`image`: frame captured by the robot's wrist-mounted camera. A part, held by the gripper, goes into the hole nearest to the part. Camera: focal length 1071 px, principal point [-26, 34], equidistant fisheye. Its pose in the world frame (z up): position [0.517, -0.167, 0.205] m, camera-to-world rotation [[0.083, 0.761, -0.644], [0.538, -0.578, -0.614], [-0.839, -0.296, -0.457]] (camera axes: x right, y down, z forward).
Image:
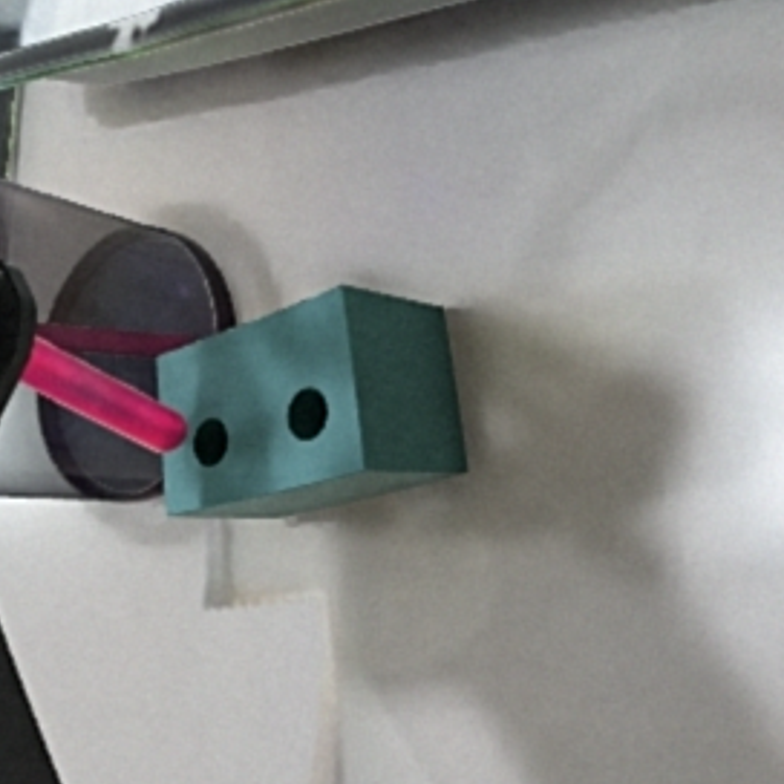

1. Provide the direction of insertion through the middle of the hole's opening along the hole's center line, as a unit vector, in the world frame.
[0.00, 0.00, -1.00]

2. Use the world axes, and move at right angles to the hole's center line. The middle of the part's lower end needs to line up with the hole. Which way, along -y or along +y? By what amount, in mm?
+y, 2.4 mm

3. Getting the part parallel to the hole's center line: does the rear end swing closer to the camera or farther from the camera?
Closer

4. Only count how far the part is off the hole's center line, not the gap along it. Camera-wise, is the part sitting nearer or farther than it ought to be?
farther

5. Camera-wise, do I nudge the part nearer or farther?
nearer

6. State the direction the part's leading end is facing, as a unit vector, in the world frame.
[0.33, -0.01, -0.95]

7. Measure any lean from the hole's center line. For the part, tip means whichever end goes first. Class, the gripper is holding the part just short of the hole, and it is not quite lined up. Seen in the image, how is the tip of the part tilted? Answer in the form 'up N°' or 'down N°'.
down 17.5°
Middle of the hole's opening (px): [210, 442]
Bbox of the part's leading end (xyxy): [162, 417, 190, 455]
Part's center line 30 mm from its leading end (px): [67, 379]
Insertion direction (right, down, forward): [0.84, 0.30, 0.46]
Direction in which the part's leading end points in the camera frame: [0.82, 0.53, 0.23]
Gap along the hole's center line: 7.4 mm
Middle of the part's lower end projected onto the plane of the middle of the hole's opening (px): [201, 438]
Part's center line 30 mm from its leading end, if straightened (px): [65, 424]
